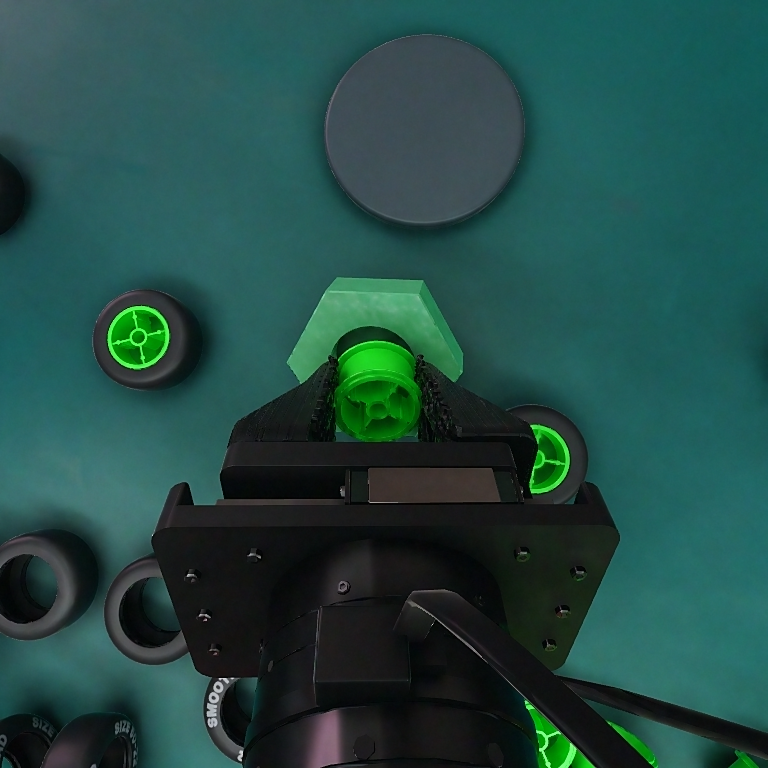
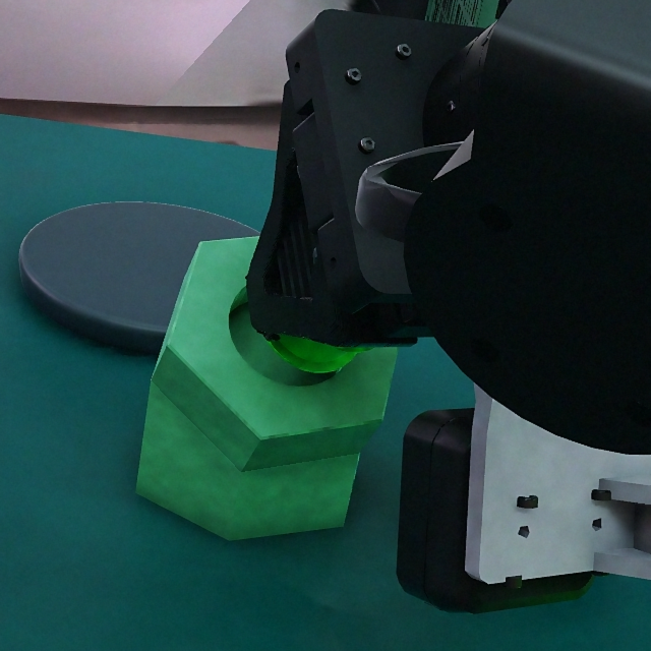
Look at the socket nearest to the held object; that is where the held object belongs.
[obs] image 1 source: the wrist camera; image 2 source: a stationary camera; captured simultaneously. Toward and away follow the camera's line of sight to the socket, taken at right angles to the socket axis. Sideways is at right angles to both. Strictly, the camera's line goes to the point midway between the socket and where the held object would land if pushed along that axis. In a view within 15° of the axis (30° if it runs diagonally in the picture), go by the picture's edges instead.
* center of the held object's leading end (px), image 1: (376, 375)
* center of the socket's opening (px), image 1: (372, 367)
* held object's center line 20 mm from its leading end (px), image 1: (377, 407)
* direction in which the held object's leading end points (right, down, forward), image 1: [-0.04, -0.60, 0.80]
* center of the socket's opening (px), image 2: (290, 329)
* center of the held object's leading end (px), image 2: (306, 315)
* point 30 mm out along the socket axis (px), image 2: (323, 273)
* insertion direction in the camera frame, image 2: [-0.30, 0.50, 0.81]
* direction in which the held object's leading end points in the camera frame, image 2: [-0.51, 0.33, 0.80]
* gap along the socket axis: 7 mm
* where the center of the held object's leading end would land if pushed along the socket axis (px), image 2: (299, 328)
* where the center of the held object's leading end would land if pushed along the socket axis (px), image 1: (378, 368)

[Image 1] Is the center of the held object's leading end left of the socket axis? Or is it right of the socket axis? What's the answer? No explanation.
right

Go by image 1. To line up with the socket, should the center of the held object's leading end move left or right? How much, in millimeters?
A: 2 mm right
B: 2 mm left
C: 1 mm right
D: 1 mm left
B

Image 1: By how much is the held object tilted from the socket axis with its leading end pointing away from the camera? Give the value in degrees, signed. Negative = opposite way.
-8

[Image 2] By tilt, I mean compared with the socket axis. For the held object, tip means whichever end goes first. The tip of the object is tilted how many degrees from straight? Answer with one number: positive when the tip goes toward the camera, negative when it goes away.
-2°

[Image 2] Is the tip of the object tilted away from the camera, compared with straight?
Yes
